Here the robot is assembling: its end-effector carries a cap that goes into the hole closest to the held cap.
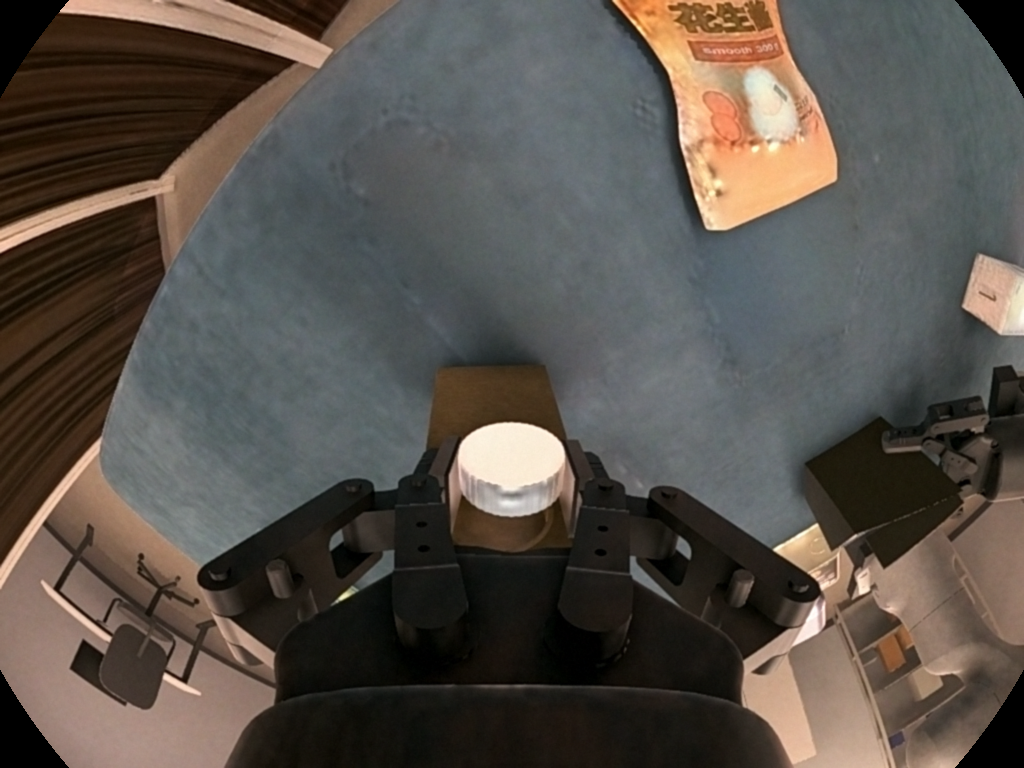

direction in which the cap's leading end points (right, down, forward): [-0.02, 0.89, 0.46]
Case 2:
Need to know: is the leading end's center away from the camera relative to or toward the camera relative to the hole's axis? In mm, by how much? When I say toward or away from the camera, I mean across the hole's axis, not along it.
away, 4.7 mm
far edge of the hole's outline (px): (497, 473)
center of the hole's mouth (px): (497, 509)
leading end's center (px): (511, 480)
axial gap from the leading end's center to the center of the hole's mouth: 11.9 mm
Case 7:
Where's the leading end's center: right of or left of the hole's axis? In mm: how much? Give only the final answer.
right, 5.3 mm
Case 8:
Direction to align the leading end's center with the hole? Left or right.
left
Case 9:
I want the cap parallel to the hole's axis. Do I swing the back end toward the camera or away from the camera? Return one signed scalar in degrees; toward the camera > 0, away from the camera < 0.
5
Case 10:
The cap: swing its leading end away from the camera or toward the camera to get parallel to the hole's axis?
away
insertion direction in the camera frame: [-0.02, 0.84, 0.54]
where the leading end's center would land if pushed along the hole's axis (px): (510, 500)
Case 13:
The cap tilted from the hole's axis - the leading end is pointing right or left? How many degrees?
0°
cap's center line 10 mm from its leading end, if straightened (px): (511, 460)
